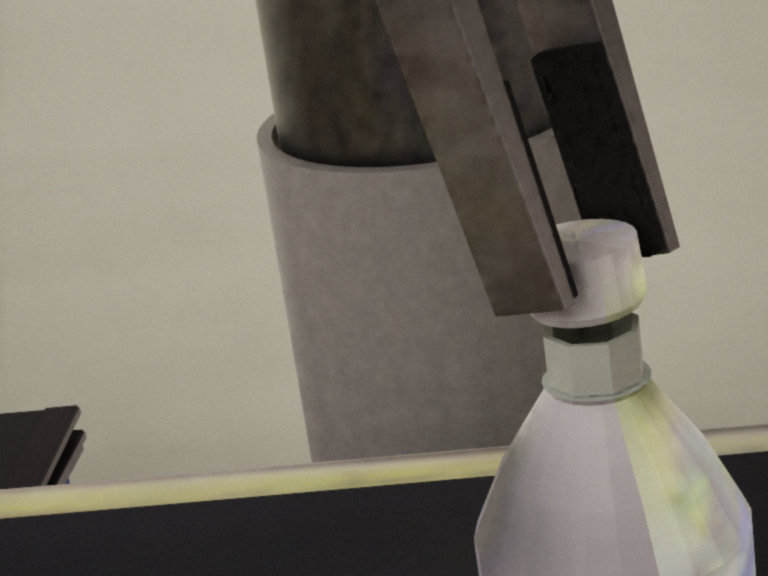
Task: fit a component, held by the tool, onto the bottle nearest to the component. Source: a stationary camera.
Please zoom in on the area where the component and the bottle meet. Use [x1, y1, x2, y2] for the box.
[440, 200, 650, 410]
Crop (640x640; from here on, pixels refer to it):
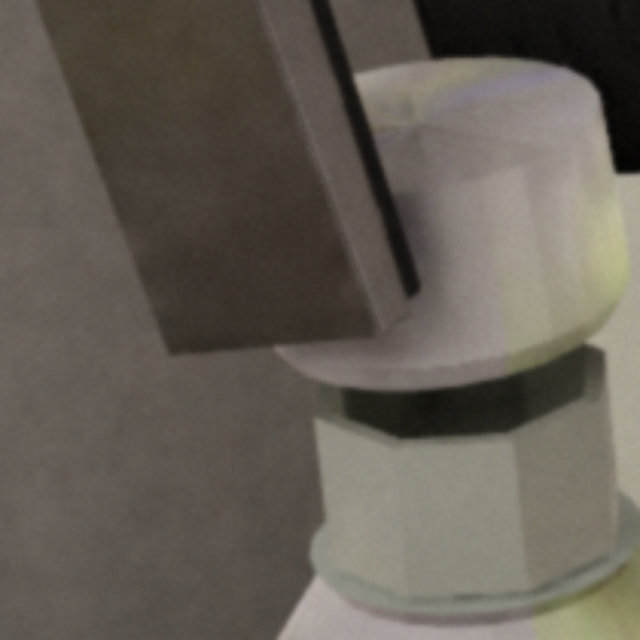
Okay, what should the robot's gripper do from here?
Swing the component's rear end 3 deg to the right, pivoting on its leading end. Shift the component 4 mm nearer to the camera. Then push it straight on.
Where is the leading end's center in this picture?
(447, 321)
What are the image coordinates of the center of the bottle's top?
(459, 382)
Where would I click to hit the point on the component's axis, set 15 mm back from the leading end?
(419, 141)
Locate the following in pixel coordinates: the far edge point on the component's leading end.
(441, 254)
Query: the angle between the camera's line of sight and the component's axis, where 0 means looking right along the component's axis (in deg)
68 deg
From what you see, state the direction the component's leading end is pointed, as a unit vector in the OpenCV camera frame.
[0.18, 0.92, 0.35]
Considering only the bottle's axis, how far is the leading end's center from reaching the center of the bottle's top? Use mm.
3 mm
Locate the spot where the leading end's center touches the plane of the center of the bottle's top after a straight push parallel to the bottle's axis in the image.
(452, 361)
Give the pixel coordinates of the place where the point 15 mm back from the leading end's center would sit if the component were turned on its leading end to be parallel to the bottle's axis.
(429, 141)
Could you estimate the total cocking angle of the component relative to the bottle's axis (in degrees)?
3 deg
